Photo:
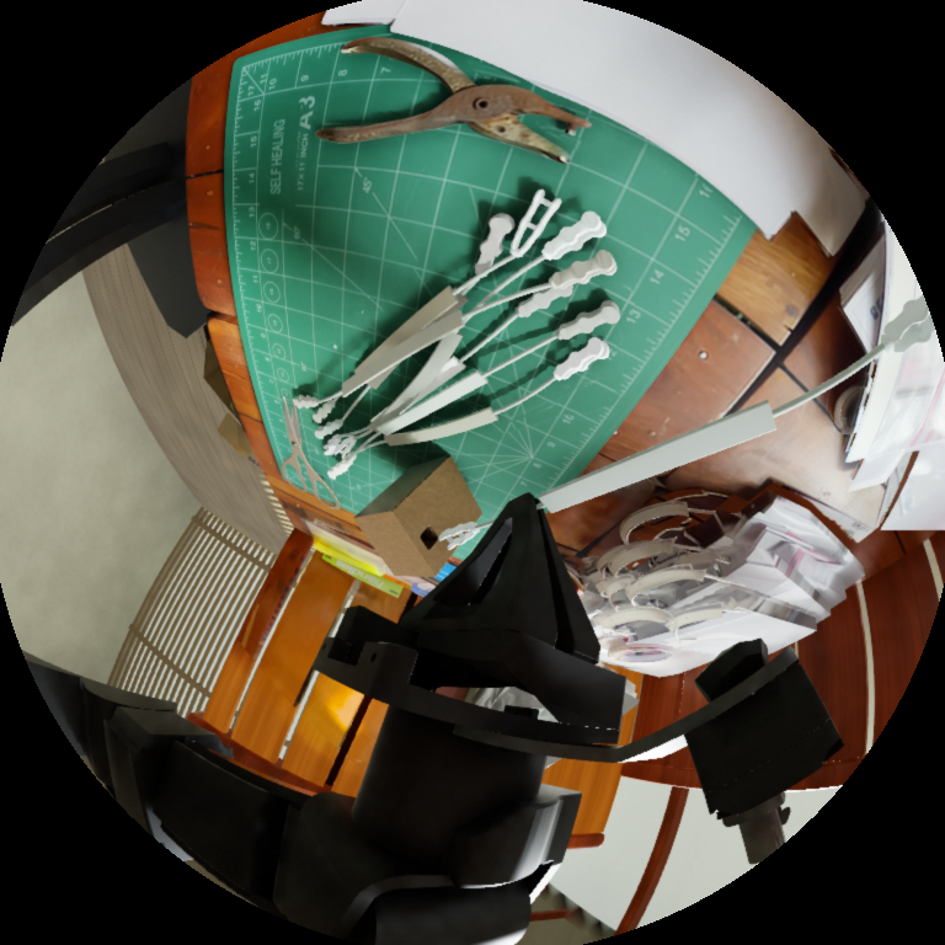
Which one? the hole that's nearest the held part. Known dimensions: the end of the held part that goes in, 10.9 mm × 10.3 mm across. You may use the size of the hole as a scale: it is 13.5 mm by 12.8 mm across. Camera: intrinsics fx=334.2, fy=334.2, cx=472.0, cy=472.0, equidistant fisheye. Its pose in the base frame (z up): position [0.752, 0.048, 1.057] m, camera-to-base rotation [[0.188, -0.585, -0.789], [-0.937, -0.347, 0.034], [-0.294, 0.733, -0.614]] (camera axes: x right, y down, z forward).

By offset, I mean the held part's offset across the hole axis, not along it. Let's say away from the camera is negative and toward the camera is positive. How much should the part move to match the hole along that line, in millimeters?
-8.9 mm
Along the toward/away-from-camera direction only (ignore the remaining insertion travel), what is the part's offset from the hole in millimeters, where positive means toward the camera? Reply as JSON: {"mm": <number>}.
{"mm": 8.9}
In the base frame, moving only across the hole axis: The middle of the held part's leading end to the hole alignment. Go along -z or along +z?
-z
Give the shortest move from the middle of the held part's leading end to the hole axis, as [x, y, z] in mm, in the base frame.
[-3.8, -4.1, -7.5]
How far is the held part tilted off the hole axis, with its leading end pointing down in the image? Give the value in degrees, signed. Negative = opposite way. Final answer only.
9
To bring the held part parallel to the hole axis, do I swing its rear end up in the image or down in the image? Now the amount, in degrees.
Down, 9°
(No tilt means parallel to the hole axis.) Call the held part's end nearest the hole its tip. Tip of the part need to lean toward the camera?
Yes
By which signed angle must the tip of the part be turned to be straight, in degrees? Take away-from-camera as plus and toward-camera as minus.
-15°
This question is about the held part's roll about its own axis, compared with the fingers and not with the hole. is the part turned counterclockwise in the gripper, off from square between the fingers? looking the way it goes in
no
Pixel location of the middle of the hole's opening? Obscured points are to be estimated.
[429, 537]
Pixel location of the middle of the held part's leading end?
[446, 540]
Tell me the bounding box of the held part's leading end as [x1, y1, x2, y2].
[436, 529, 455, 550]
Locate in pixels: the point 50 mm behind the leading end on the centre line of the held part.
[496, 520]
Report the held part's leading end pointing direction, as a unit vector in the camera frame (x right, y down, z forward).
[-0.56, 0.35, 0.75]
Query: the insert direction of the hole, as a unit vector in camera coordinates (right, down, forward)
[-0.77, 0.20, 0.60]
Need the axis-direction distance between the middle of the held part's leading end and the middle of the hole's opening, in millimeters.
23.9 mm
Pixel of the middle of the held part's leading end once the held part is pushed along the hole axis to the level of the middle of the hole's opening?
[420, 542]
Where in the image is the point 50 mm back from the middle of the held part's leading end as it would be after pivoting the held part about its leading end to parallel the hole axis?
[515, 533]
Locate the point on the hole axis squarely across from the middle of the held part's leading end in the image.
[455, 535]
